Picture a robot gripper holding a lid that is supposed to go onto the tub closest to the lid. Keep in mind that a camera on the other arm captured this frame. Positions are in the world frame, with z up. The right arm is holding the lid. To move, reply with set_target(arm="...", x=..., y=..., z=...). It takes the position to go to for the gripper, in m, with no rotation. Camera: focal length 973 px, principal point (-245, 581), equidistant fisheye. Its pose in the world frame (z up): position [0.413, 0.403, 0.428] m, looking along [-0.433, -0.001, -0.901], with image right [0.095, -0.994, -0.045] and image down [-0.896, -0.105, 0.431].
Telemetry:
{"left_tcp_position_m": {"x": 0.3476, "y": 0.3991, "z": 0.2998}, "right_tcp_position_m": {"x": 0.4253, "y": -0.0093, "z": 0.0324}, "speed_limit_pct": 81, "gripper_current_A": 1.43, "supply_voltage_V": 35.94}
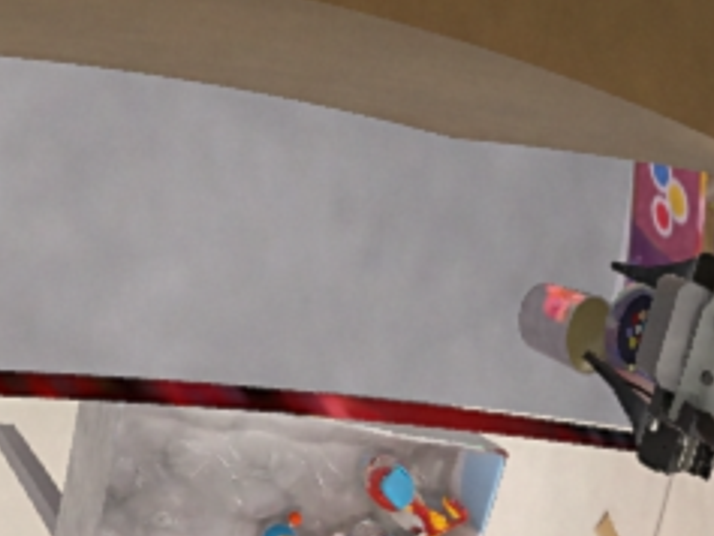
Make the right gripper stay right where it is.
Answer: set_target(arm="right", x=0.4253, y=-0.0093, z=0.0324)
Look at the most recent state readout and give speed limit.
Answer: 81%
